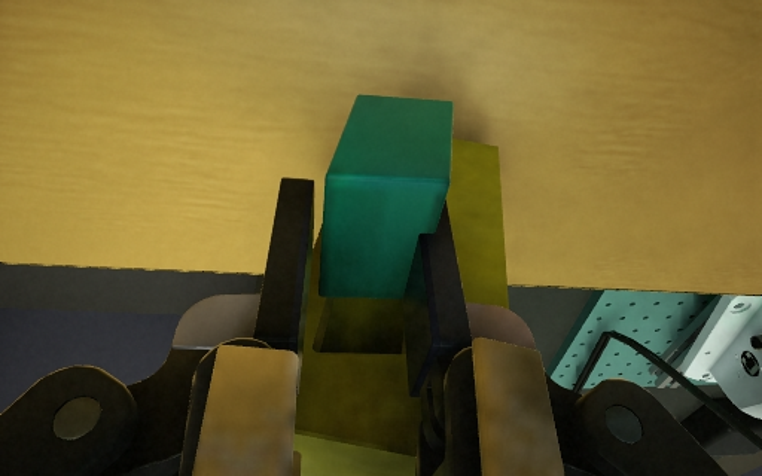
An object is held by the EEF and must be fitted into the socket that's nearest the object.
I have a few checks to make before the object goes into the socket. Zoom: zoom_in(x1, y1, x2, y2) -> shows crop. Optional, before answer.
zoom_in(220, 90, 530, 400)
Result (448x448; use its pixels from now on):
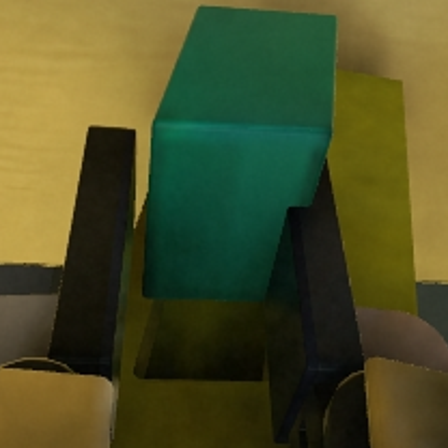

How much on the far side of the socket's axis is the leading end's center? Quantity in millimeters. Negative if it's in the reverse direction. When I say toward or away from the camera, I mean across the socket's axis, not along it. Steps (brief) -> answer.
Leading end at (226, 233), socket at (216, 302)
Gap along the axis ≈ 16.6 mm
Pushed straight in, it lands at (217, 291)
Its miss has a component of 11.4 px to the far side
Scale that way ≈ 4.33 px/mm
Offset = 11.4 / 4.33 = 2.6 mm
=> +2.6

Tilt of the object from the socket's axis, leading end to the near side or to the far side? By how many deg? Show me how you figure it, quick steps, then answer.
If it were straight, the object would be seen about 42° from end-on
It's seen about 45° from end-on
Its rear end leans 45 - 42 = 3° to the far side, so its leading end points to the near side
=> Near side, 3°

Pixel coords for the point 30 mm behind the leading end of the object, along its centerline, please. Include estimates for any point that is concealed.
(247, 82)

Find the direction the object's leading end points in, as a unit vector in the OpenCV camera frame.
[-0.10, 0.72, 0.69]

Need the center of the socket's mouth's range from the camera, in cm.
12.4 cm
